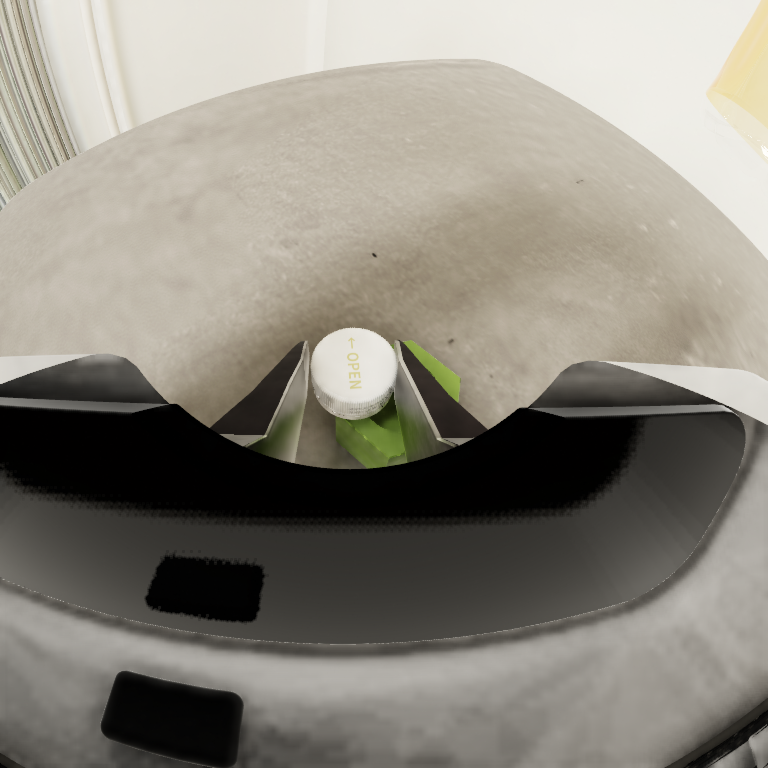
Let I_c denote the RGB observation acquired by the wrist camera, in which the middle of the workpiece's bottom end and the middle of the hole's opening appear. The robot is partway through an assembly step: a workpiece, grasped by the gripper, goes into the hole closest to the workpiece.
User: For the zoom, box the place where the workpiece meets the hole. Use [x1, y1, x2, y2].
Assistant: [270, 190, 530, 450]
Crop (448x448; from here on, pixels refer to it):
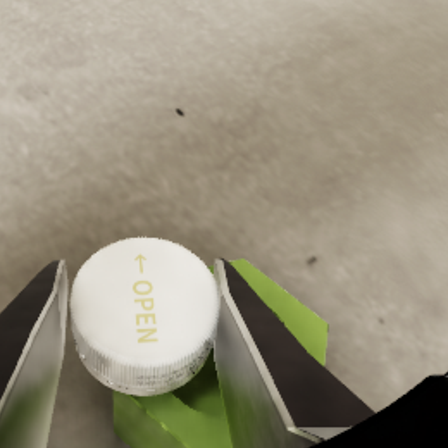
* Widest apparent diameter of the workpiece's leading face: 138 px
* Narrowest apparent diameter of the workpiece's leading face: 123 px
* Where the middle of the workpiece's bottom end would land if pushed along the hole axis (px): [143, 336]
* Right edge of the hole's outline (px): [295, 365]
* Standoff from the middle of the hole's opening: 2 mm
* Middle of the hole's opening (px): [226, 351]
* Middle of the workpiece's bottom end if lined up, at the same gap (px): [228, 346]

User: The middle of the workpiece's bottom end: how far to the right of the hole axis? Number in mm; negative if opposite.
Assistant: -19

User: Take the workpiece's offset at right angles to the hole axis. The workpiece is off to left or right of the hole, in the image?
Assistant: Left
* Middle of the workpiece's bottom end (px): [143, 331]
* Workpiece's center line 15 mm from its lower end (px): [145, 297]
